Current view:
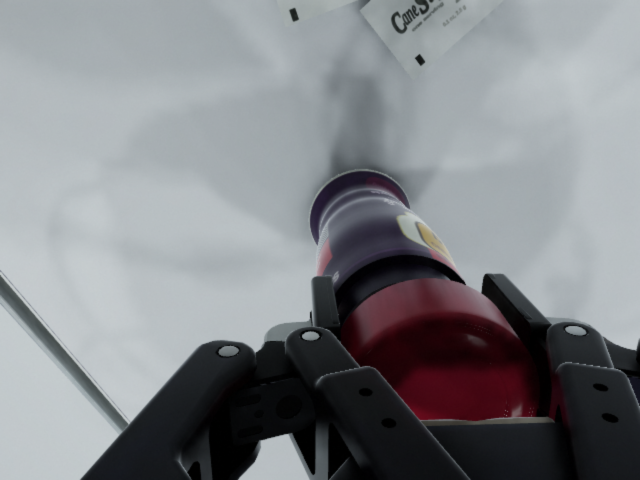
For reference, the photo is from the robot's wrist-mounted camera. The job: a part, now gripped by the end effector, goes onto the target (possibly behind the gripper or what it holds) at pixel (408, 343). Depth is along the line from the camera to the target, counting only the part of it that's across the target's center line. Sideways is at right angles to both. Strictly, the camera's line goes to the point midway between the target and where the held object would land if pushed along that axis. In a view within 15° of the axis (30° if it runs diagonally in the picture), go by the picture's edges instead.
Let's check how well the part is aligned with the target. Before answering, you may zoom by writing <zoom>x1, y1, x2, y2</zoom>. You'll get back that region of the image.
<zoom>240, 180, 540, 480</zoom>
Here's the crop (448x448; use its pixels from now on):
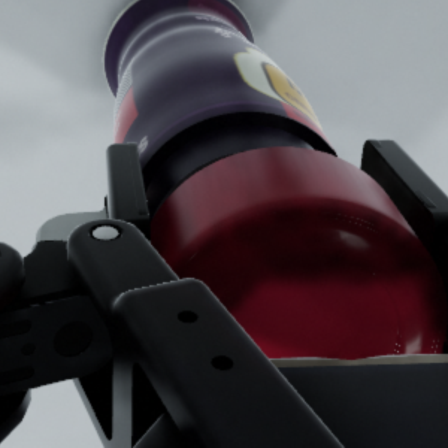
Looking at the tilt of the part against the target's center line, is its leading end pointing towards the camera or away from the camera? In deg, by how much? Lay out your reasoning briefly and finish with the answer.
If it were straight, the part would be seen about 38° from end-on
It's seen about 34° from end-on
Its tail end leans 38 - 34 = 4° towards the camera, so its leading end points away from the camera
So: 4 degrees away
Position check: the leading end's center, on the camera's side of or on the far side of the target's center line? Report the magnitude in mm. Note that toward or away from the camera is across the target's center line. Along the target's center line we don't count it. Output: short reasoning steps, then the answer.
Leading end at (272, 270), target at (251, 243)
Gap along the axis ≈ 10.9 mm
Pushed straight on, it lands at (258, 238)
Its miss has a component of 2.4 px towards the camera
Scale that way ≈ 4.17 px/mm
Offset = 2.4 / 4.17 = 0.6 mm
So: 0.6 mm to the camera's side
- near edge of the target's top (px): (216, 157)
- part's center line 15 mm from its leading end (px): (290, 318)
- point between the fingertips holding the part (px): (247, 176)
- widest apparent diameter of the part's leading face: 272 px
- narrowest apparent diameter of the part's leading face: 232 px
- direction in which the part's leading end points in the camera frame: [-0.03, -0.32, 0.95]
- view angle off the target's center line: 36 degrees
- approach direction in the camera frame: [-0.07, -0.38, 0.92]
